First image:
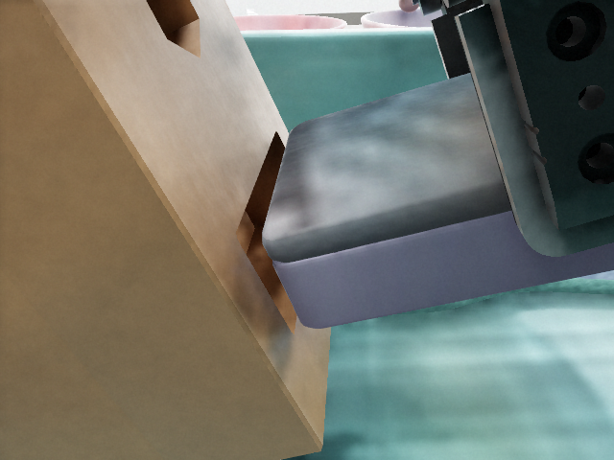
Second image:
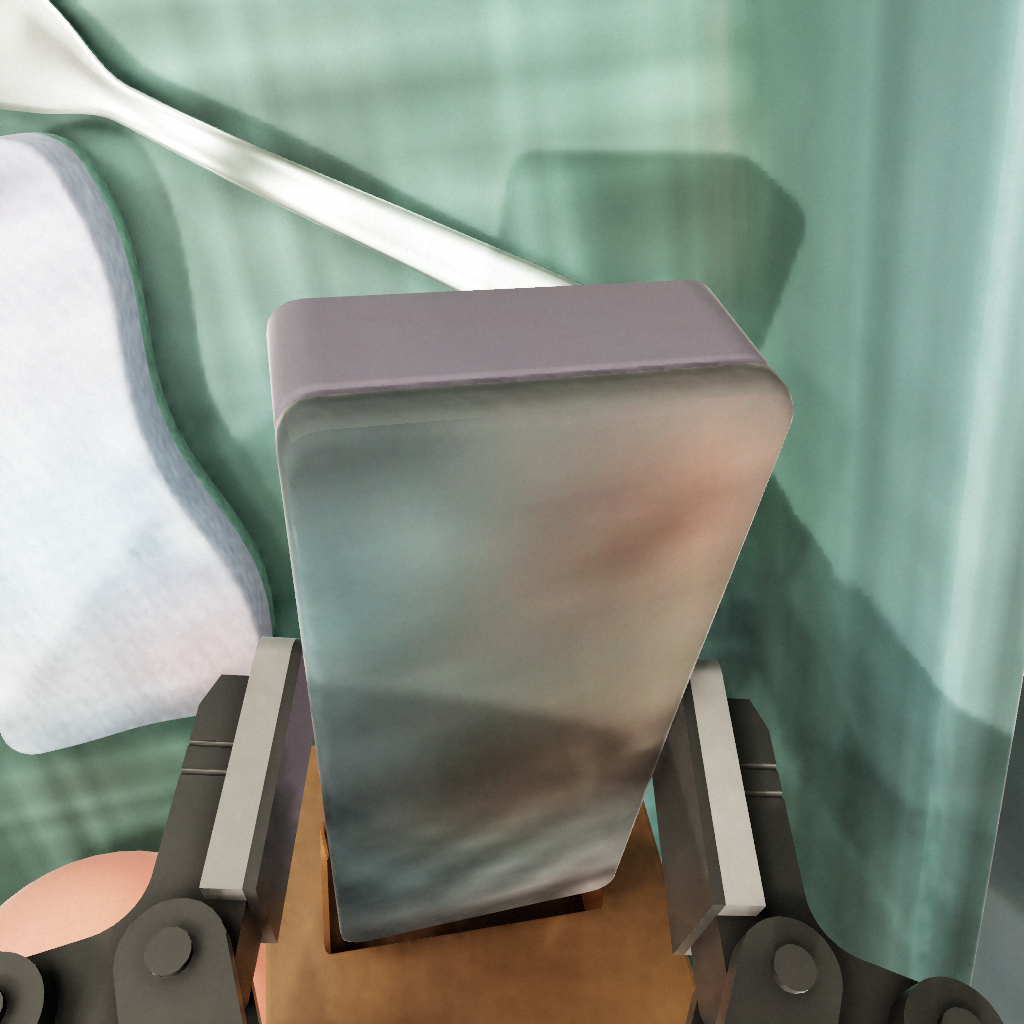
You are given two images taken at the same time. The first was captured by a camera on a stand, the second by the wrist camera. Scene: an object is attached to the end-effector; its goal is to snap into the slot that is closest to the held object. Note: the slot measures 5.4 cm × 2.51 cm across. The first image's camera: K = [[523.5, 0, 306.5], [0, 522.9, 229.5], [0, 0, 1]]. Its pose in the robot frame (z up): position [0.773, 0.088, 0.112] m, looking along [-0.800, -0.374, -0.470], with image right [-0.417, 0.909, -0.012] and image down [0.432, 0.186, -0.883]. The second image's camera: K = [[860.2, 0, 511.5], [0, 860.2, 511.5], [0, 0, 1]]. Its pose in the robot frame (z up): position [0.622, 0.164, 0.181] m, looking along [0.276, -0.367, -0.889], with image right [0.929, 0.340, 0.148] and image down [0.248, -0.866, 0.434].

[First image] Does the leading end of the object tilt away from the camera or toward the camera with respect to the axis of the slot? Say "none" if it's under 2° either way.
none
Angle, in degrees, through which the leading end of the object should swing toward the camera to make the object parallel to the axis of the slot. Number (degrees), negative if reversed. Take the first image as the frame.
-1
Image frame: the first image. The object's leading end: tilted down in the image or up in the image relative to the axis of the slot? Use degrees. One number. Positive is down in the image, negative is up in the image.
-5
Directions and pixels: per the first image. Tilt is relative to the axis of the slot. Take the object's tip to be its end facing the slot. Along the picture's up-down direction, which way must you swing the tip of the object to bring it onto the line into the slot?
Downward
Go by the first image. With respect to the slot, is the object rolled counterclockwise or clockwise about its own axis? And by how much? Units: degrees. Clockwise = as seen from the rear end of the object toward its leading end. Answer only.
Counterclockwise, 3°
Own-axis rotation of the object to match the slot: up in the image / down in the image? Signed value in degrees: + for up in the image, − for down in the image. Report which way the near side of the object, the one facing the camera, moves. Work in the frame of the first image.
3
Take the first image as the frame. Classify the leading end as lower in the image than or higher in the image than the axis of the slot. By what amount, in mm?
Lower, 0.4 mm
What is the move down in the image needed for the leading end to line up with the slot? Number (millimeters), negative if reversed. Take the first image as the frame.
-0.4
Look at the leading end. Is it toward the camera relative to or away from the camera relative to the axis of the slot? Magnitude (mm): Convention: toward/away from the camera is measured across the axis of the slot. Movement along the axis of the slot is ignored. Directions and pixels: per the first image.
Toward, 1.7 mm
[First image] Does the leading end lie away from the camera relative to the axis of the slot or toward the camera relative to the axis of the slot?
Toward
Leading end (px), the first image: (293, 216)
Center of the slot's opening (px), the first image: (283, 217)
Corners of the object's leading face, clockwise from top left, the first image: (287, 127), (316, 200), (299, 331), (255, 241)
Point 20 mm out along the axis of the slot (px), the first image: (365, 189)
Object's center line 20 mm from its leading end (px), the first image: (378, 194)
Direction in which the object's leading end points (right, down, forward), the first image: [-0.94, 0.23, 0.25]
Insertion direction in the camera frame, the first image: [-0.91, 0.31, 0.28]
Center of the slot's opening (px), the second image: (459, 864)
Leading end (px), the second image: (469, 859)
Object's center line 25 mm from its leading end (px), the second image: (476, 797)
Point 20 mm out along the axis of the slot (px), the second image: (463, 825)
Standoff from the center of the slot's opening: 2.8 mm
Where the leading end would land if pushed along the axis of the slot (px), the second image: (468, 864)
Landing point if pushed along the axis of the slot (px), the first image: (282, 220)
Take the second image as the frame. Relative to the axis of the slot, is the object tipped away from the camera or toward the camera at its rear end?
Away
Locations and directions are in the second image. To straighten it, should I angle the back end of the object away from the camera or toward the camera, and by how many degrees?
Toward the camera, 5 degrees
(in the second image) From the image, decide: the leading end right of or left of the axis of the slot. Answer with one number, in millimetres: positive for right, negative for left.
1.8
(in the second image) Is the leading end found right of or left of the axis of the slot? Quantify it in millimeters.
Right, 1.8 mm
